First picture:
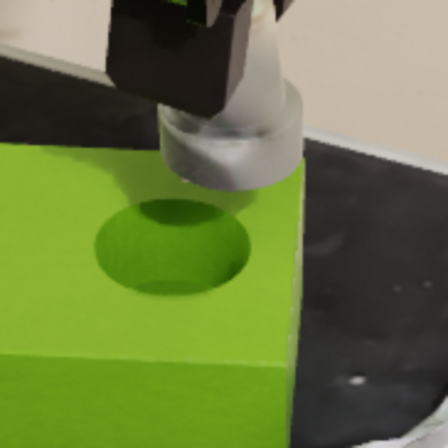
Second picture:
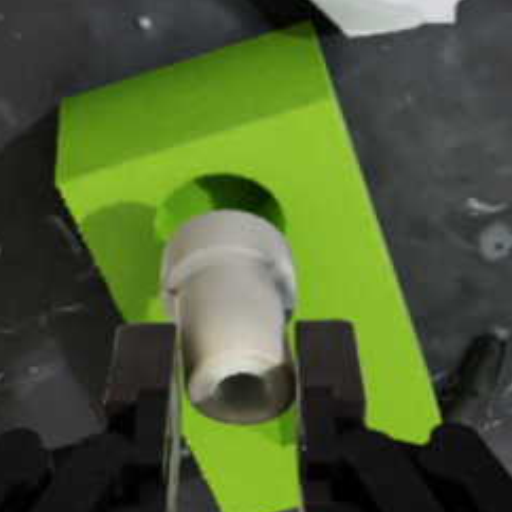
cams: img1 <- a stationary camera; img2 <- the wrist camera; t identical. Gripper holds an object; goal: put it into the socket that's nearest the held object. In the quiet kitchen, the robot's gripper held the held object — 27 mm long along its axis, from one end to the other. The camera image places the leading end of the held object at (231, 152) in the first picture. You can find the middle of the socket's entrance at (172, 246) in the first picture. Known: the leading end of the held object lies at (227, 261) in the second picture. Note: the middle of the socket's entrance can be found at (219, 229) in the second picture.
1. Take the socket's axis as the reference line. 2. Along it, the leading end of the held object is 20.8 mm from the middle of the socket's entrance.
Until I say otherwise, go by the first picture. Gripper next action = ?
Swing the object's tail end 4° closer to the camera, pivoting on its leading end. Shift the object 8.6 mm left and 3.5 mm farther from the camera. Then guide it straight in.
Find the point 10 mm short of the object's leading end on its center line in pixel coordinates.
(232, 94)
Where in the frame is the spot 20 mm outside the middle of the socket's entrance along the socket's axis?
(171, 141)
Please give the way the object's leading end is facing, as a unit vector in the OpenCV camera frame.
[-0.05, 0.80, 0.60]
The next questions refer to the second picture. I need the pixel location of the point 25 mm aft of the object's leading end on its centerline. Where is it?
(226, 376)
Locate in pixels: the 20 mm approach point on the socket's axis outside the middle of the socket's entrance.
(227, 304)
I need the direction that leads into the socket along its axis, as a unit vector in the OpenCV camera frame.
[-0.06, -0.57, 0.82]
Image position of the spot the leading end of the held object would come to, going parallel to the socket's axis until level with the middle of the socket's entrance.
(219, 184)
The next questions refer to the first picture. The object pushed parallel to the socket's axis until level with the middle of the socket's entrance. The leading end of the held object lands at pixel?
(231, 262)
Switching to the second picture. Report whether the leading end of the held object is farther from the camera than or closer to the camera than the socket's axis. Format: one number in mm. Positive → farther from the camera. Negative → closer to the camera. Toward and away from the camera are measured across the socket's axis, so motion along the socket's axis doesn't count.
-9.3
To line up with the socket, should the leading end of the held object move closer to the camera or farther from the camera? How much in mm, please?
Farther, 9.3 mm
